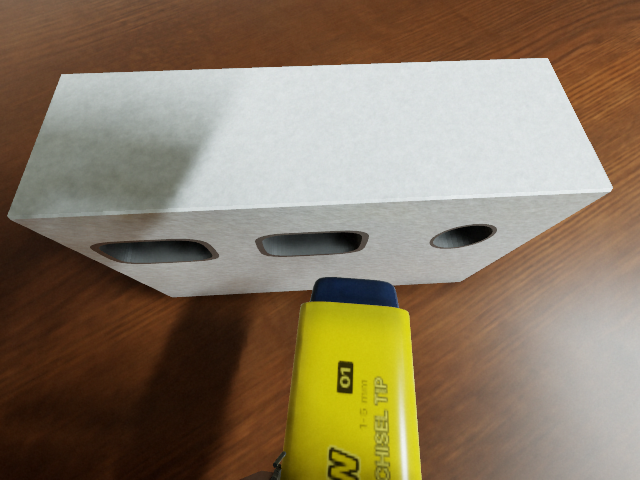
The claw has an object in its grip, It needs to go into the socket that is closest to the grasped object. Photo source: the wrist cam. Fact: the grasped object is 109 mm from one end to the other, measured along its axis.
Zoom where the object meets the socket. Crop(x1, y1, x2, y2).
crop(160, 120, 520, 480)
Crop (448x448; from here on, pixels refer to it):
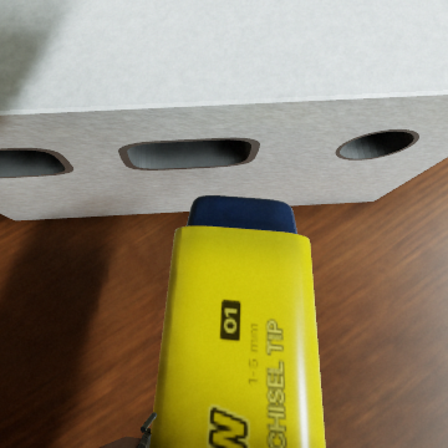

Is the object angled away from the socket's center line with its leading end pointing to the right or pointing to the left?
Right

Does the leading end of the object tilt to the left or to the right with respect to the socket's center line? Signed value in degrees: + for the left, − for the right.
-7

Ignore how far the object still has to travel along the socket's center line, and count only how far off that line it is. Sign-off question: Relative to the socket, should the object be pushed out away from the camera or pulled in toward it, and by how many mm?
Out away from the camera, 3.0 mm

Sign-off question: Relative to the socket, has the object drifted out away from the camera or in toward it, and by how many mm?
In toward the camera, 3.0 mm

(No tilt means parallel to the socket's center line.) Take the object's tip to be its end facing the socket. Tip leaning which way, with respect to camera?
Away from the camera.

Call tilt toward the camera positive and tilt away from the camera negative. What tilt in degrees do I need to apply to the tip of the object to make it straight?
+10°
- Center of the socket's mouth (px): (189, 155)
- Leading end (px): (241, 204)
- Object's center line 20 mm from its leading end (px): (238, 317)
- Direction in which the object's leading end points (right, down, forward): [0.08, -0.85, 0.52]
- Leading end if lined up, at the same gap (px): (192, 211)
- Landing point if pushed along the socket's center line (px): (235, 146)
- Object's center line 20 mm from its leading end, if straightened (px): (252, 318)
